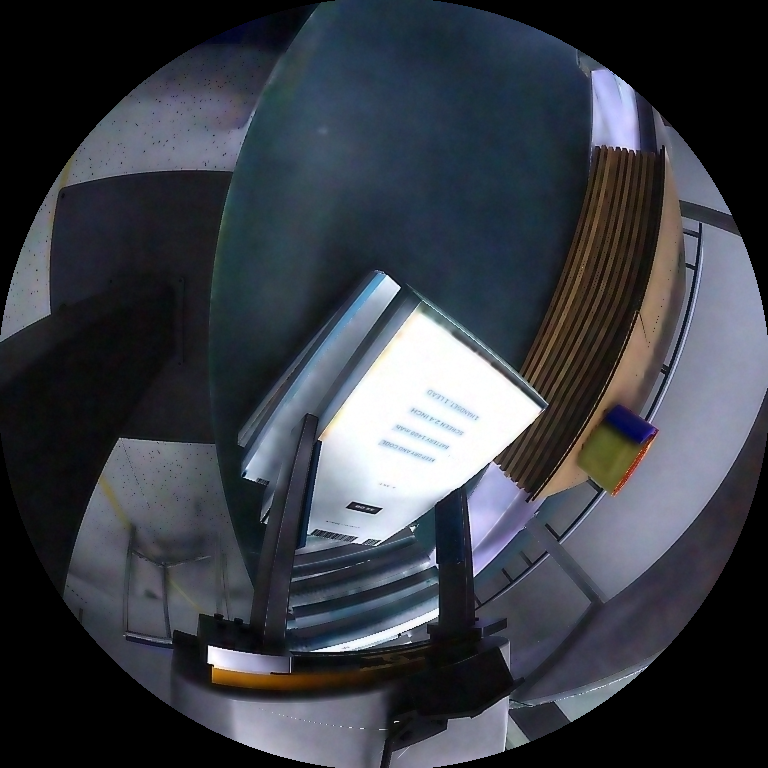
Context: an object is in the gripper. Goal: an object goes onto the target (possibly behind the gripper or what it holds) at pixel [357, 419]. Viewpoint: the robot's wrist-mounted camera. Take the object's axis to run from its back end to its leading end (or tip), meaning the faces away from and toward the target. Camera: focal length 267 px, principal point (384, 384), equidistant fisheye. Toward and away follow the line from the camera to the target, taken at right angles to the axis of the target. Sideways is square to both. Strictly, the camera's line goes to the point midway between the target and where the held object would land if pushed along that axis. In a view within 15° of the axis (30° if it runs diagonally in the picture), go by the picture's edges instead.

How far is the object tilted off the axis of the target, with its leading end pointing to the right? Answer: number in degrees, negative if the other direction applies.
14
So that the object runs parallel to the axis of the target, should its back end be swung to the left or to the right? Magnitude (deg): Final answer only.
14 deg right
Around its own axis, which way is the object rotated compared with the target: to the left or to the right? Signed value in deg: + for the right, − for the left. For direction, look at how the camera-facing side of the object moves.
-8
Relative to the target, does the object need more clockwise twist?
Yes.
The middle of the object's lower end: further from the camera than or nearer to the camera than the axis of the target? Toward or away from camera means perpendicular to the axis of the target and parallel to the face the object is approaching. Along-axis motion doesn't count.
further
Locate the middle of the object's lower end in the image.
(382, 445)
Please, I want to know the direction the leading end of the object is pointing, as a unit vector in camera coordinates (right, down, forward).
[-0.15, -0.56, 0.82]
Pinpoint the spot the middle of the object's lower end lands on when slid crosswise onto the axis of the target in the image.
(372, 447)
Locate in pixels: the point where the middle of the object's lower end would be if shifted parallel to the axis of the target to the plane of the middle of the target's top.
(365, 418)
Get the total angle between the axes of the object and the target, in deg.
14
